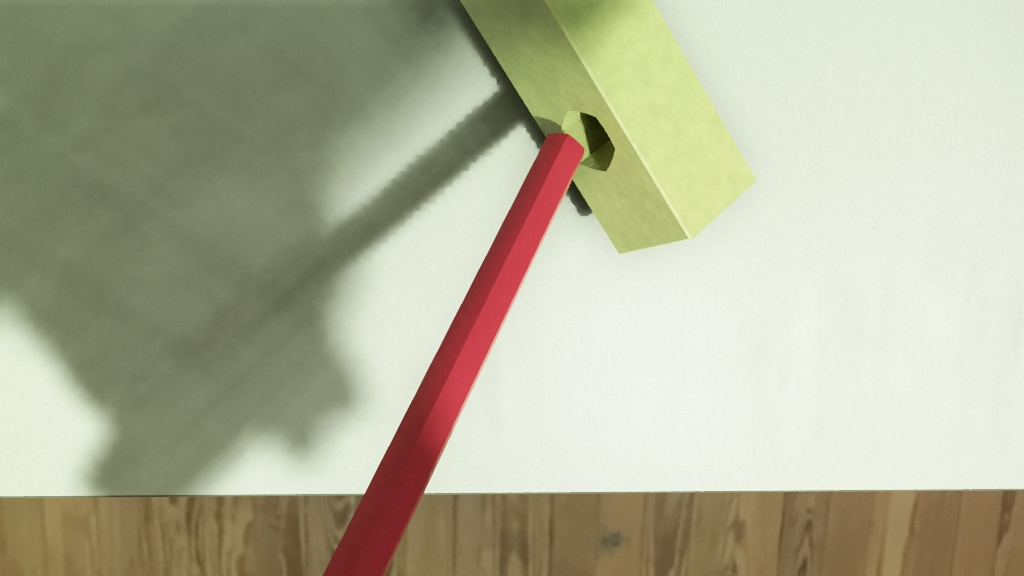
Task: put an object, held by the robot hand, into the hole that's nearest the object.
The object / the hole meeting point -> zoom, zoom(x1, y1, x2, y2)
zoom(470, 90, 680, 300)
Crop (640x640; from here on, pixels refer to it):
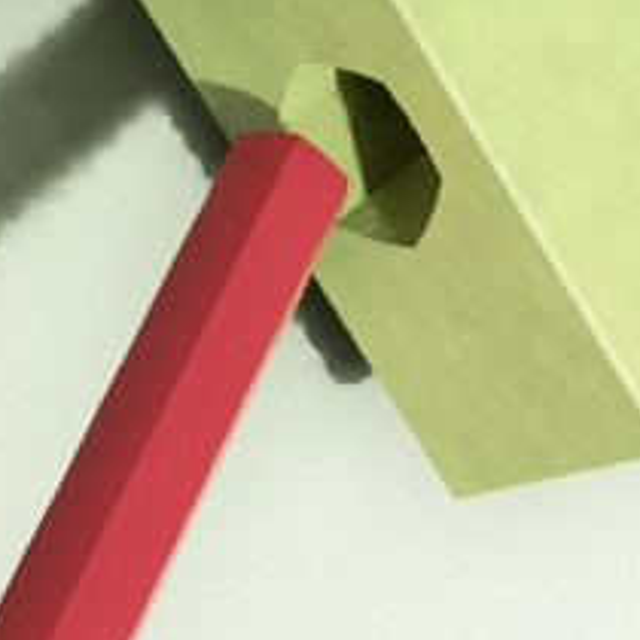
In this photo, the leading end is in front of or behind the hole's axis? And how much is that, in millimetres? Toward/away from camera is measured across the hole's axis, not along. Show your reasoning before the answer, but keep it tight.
Leading end at (287, 177), hole at (357, 155)
Gap along the axis ≈ 3.1 mm
Pushed straight in, it lands at (320, 152)
Its miss has a component of 27.4 px away from the viewer
Scale that way ≈ 9.34 px/mm
Offset = 27.4 / 9.34 = 2.9 mm
=> Behind, 2.9 mm
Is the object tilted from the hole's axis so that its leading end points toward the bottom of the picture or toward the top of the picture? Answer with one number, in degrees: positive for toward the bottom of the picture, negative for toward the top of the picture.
-21
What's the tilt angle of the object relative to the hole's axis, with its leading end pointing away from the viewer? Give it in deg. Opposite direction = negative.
8
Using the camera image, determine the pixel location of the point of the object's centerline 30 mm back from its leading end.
(104, 549)
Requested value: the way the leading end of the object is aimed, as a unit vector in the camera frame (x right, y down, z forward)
[0.38, -0.79, 0.49]
